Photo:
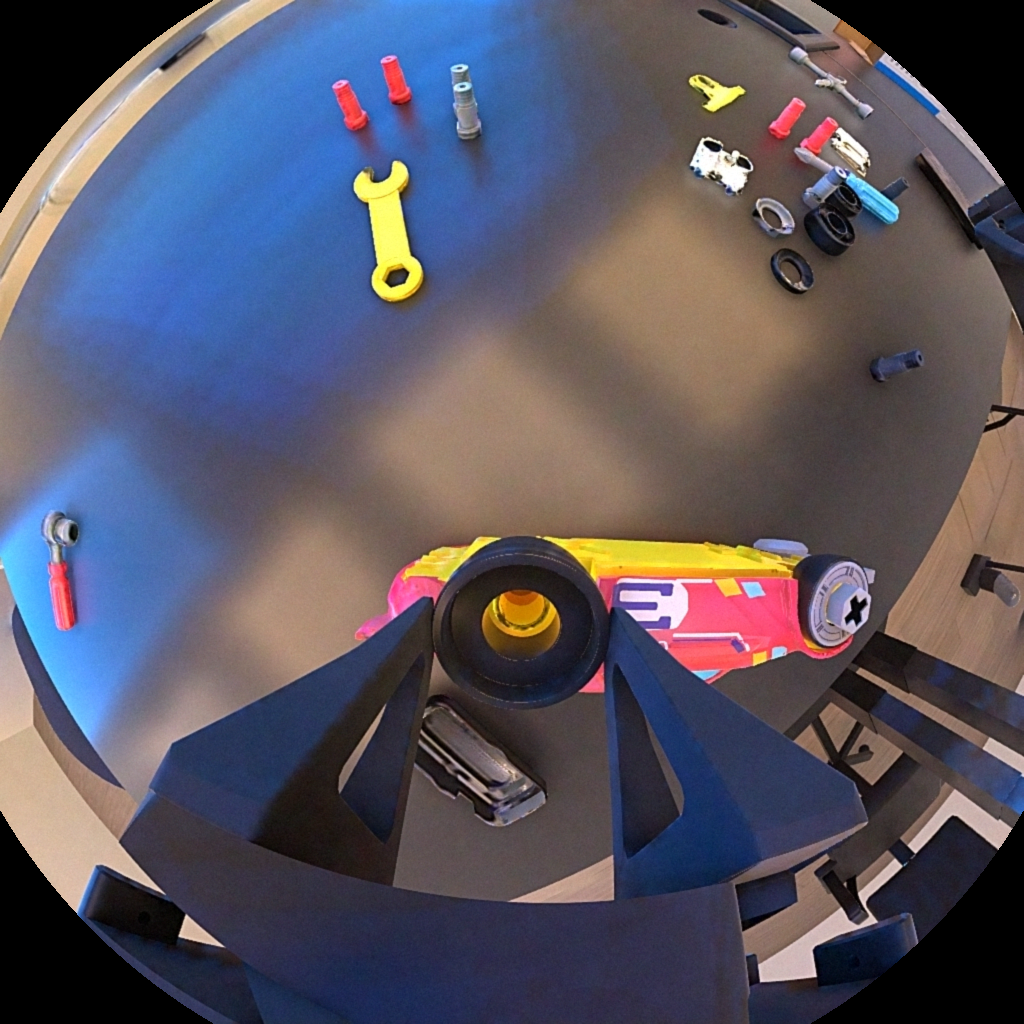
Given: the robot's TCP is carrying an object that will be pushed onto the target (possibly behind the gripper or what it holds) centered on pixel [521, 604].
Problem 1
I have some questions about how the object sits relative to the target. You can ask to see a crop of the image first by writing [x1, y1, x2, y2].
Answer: [430, 530, 630, 730]
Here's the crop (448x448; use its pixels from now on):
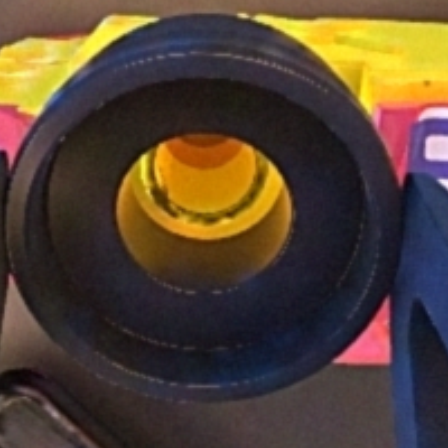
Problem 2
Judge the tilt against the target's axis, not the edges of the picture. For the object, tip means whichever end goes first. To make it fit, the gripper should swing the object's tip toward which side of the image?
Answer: Left
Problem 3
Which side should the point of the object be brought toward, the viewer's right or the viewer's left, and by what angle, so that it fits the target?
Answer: The viewer's left, 2°
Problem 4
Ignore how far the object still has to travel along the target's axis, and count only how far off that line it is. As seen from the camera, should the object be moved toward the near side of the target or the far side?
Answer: far
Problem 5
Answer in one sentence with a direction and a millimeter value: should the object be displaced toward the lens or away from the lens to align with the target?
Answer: It should be displaced 4.7 mm away from the lens.
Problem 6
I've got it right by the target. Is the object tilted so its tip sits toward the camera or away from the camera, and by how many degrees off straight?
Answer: Tip toward the camera, 6°
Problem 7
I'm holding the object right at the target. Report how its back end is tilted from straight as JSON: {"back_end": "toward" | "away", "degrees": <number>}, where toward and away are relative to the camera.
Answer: {"back_end": "away", "degrees": 6}
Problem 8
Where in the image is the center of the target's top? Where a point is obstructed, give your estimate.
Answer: (205, 167)
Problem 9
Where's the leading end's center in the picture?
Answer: (206, 168)
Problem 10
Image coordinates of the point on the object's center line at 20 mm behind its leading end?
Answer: (202, 233)
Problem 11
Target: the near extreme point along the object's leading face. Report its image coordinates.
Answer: (202, 11)
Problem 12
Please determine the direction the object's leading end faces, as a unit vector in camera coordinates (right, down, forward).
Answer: [0.05, -0.16, 0.99]
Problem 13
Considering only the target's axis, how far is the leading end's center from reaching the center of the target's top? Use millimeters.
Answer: 16.7 mm
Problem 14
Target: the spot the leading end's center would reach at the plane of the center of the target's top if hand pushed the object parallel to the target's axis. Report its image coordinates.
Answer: (205, 138)
